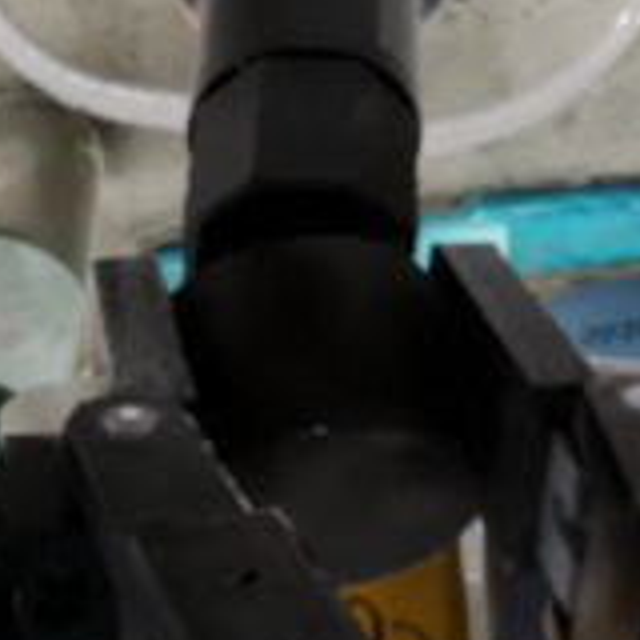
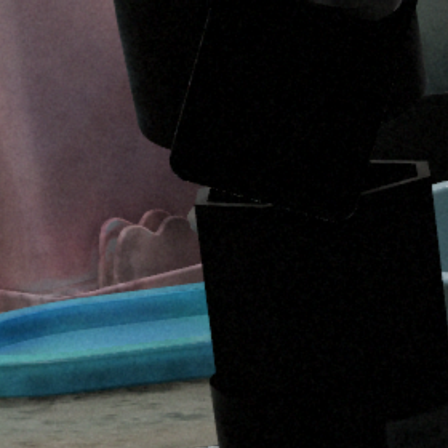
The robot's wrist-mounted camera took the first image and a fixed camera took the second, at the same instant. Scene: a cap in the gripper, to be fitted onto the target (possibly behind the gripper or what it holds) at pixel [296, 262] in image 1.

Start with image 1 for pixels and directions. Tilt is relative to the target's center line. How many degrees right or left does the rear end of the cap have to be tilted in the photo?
11.3° left.

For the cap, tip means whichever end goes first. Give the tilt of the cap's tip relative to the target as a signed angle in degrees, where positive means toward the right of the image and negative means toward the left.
-11.3°

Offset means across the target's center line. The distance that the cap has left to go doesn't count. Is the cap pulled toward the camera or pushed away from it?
pushed

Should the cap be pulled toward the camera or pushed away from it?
pulled

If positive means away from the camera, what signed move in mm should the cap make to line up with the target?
-2 mm

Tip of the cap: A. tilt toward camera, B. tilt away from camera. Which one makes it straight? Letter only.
B

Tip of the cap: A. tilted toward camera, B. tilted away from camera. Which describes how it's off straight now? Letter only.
A

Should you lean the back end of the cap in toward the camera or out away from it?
toward
